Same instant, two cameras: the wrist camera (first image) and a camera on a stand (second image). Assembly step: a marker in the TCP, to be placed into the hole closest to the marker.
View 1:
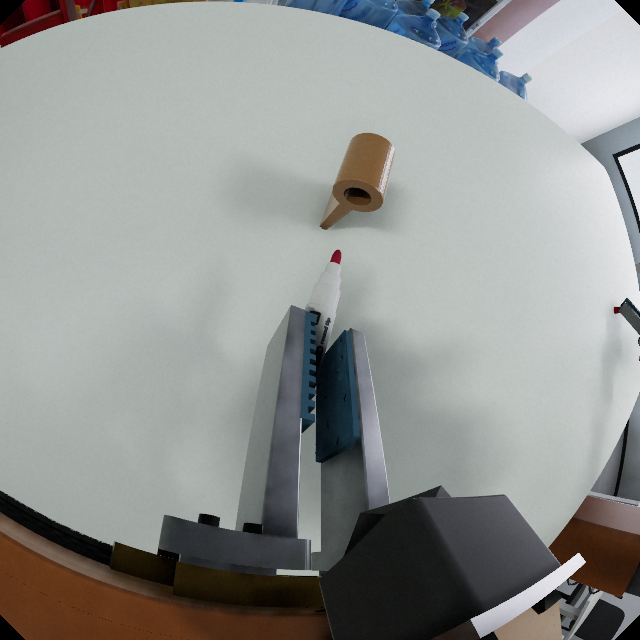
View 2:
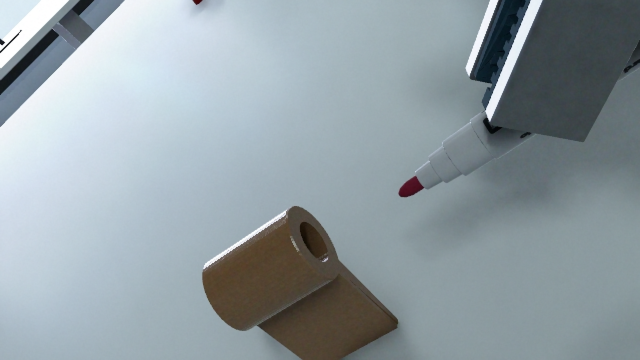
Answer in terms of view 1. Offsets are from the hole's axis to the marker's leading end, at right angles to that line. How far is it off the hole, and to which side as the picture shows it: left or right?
0.8 mm to the left
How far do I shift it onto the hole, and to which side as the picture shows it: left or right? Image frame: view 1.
0.8 mm to the right
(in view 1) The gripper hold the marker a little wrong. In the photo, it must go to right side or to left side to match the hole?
Right side
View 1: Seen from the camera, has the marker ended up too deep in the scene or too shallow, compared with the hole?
Too deep
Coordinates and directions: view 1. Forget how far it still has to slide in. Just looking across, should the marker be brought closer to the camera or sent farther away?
closer
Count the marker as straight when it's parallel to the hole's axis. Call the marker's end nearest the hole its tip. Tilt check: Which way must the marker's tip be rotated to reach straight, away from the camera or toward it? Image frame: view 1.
The tip must be rotated 1.5° toward the camera.
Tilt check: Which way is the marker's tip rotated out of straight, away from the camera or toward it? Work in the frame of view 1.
The tip is rotated 1.5° away from the camera.
